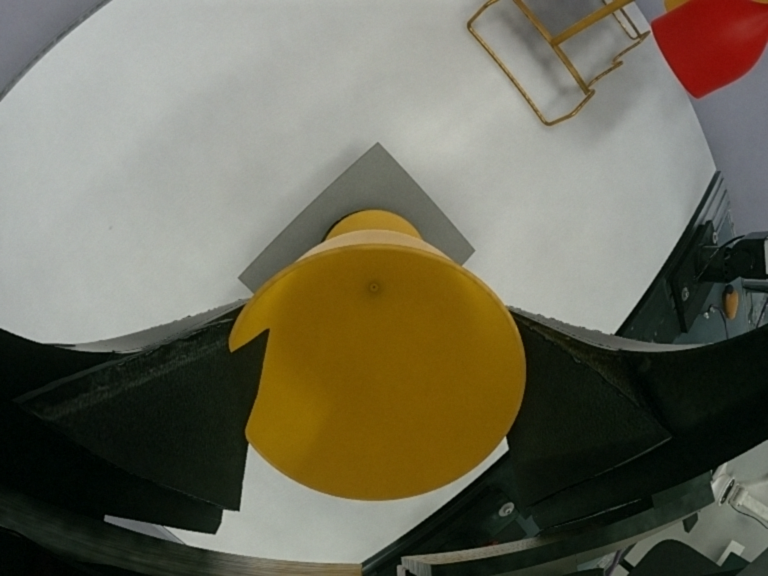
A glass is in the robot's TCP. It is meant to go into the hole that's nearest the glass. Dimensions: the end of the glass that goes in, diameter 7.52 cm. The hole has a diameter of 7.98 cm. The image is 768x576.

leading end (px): (374,263)
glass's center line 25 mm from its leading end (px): (374,272)
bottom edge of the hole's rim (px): (370,316)
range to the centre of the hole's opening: 26.3 cm
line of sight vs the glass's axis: 12.4 degrees
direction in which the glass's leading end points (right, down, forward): [-0.03, -0.28, 0.96]
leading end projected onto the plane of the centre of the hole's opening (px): (369,263)
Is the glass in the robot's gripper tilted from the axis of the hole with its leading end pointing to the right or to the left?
right
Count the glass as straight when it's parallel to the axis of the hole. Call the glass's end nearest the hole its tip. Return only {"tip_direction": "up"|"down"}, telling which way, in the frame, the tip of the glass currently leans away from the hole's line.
{"tip_direction": "up"}
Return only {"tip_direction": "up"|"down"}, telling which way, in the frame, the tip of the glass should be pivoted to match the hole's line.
{"tip_direction": "down"}
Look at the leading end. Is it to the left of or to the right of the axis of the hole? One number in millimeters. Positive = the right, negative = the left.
-1
